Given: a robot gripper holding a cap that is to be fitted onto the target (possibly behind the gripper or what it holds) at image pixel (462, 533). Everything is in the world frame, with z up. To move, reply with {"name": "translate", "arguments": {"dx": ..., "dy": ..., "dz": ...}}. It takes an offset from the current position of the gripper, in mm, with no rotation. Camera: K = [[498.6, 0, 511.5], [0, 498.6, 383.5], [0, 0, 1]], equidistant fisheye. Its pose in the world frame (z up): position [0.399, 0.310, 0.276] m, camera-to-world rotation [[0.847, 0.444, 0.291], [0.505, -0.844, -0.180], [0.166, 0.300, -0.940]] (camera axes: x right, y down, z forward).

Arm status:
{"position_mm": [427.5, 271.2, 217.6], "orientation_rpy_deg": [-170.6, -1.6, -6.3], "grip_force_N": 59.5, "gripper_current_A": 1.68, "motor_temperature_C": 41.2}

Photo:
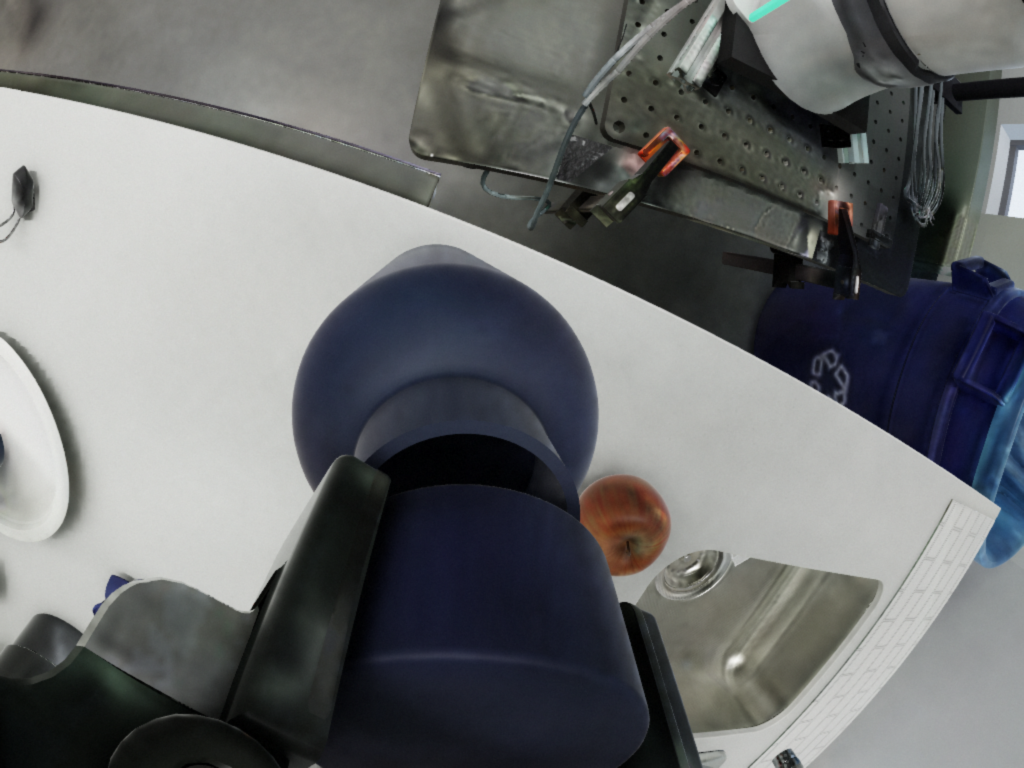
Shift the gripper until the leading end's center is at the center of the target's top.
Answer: {"name": "translate", "arguments": {"dx": -3.7, "dy": 6.8, "dz": -5.5}}
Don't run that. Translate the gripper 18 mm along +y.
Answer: {"name": "translate", "arguments": {"dx": 0.0, "dy": 18.0, "dz": 0.0}}
